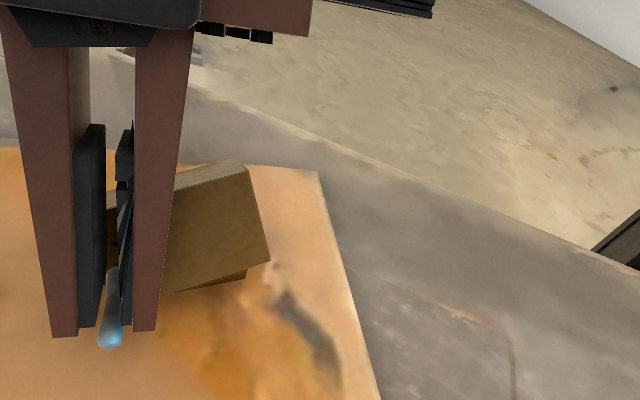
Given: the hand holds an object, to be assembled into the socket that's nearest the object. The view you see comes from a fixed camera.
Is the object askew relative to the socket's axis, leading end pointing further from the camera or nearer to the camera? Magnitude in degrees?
4° nearer

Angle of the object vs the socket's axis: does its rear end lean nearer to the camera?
No

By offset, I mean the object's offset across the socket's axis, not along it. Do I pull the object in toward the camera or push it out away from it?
Pull it in toward the camera, 5.1 mm.

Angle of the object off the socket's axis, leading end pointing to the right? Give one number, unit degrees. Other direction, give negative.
-2

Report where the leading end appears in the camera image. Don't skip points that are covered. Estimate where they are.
(116, 272)

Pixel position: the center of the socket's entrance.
(117, 252)

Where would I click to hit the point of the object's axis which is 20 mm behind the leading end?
(112, 315)

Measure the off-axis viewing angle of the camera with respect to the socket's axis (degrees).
22

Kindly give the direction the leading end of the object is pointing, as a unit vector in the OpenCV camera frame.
[-0.35, -0.34, 0.87]

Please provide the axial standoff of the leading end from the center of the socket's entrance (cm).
0.11

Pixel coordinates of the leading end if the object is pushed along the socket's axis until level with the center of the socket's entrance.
(116, 270)

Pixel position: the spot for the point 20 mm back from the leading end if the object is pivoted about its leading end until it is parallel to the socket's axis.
(110, 309)
